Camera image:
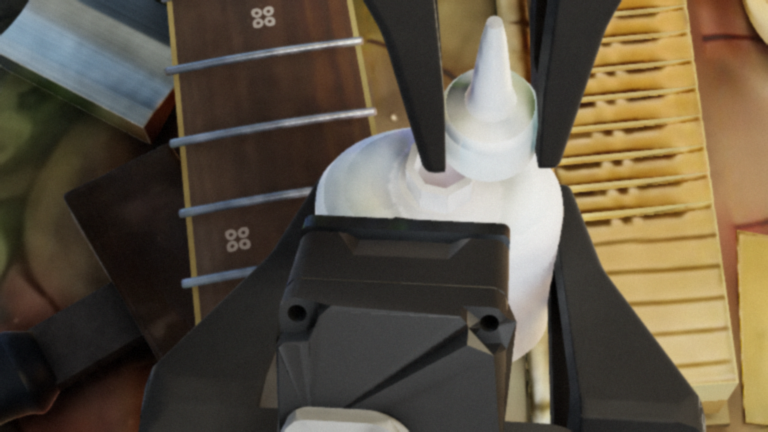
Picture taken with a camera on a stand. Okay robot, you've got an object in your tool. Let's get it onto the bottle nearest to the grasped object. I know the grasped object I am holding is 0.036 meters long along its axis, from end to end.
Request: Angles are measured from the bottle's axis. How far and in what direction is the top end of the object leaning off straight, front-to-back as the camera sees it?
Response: 4° away from the camera
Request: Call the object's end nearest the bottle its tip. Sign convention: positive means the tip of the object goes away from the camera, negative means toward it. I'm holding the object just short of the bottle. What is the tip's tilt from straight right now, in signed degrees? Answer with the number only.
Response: -4
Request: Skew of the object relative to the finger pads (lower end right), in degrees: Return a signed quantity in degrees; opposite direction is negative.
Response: 0
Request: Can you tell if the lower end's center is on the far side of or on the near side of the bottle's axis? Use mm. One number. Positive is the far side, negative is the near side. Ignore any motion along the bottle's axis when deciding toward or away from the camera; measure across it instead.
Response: 3
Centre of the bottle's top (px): (441, 163)
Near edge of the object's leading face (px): (488, 181)
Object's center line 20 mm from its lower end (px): (491, 76)
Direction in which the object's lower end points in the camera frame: [0.04, 0.43, 0.90]
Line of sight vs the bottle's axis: 24 deg
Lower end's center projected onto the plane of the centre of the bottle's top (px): (488, 148)
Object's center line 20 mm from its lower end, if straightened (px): (491, 84)
